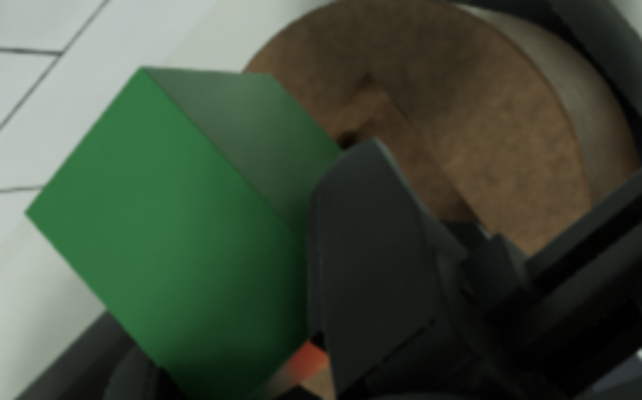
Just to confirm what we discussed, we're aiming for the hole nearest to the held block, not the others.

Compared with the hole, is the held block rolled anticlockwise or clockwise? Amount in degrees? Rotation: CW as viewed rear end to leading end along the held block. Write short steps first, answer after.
Across its leading end, its midline runs from (219, 133) to (383, 310)
Matched to the hole, that would run from (227, 124) to (374, 319)
So it's rolled about 6° anticlockwise
So: anticlockwise, 6°
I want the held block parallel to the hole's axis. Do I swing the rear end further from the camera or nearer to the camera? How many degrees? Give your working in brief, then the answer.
Leading end at (299, 220)
30 mm back along its center line: (205, 244)
If it were straight, that would be at (184, 245)
The difference has a component of 19.4 px nearer to the camera
At about 6.33 px/mm, that's 19.4 / 6.33 = 3.1 mm
Its rear end leans asin(3.1 / 30) = 6° that way, so its leading end points further from the camera
So: further, 6°
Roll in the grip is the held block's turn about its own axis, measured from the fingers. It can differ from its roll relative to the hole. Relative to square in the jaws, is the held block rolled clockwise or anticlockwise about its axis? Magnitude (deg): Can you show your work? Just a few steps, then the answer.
Across its leading end, its midline runs from (219, 133) to (383, 310)
Square in the fingers, that would run from (226, 125) to (375, 318)
So it's rolled about 5° anticlockwise
So: anticlockwise, 5°
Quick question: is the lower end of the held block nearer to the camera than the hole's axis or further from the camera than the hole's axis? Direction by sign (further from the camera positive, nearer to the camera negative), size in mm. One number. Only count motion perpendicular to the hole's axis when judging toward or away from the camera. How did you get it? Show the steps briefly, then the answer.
Leading end at (299, 220), hole at (379, 210)
Gap along the axis ≈ 27.4 mm
Pushed straight in, it lands at (376, 204)
Its miss has a component of 1.2 px further from the camera
Scale that way ≈ 5.02 px/mm
Offset = 1.2 / 5.02 = 0.2 mm
So: 0.2
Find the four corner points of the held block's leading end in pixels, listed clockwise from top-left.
(270, 72), (441, 252), (328, 366), (170, 191)
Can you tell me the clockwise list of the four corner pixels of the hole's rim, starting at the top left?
(263, 169), (368, 70), (506, 255), (389, 347)
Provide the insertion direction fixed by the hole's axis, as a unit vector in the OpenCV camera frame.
[0.43, -0.12, 0.90]
